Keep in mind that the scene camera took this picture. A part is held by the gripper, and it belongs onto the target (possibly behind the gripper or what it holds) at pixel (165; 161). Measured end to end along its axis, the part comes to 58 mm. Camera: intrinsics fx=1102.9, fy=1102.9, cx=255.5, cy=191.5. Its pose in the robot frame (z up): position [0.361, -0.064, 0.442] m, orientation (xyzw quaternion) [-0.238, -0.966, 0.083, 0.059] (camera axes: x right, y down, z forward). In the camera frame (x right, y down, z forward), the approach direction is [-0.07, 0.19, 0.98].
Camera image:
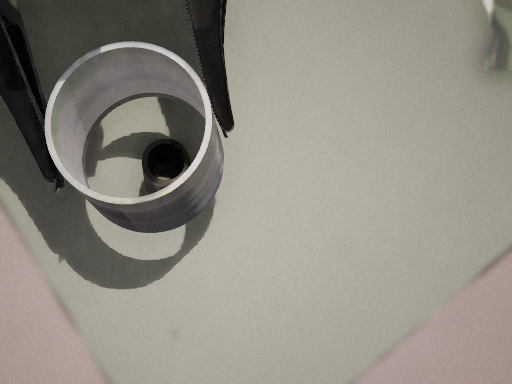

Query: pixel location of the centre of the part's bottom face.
(151, 161)

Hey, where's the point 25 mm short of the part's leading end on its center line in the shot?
(142, 145)

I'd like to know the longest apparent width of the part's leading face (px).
145

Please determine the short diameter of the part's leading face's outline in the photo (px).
139

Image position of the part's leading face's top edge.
(153, 91)

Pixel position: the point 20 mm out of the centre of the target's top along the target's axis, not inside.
(165, 149)

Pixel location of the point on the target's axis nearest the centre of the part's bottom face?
(165, 159)

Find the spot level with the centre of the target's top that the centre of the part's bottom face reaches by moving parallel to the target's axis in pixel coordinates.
(152, 163)

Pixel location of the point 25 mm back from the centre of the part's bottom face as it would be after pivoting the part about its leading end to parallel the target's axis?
(150, 146)

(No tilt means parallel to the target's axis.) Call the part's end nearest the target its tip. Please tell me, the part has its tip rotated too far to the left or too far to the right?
Too far to the right.

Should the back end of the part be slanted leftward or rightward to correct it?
It should be slanted rightward.

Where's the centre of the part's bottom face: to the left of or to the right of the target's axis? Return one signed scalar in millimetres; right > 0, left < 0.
-5.2

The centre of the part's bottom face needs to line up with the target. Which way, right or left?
Right

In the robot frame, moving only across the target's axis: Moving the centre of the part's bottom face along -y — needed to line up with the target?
No

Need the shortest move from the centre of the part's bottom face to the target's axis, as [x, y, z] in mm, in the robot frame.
[-4.9, 1.8, 0.0]

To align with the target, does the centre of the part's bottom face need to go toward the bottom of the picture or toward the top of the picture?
Up

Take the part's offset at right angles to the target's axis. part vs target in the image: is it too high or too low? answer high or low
low

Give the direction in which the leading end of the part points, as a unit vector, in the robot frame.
[-0.10, 0.06, -0.99]
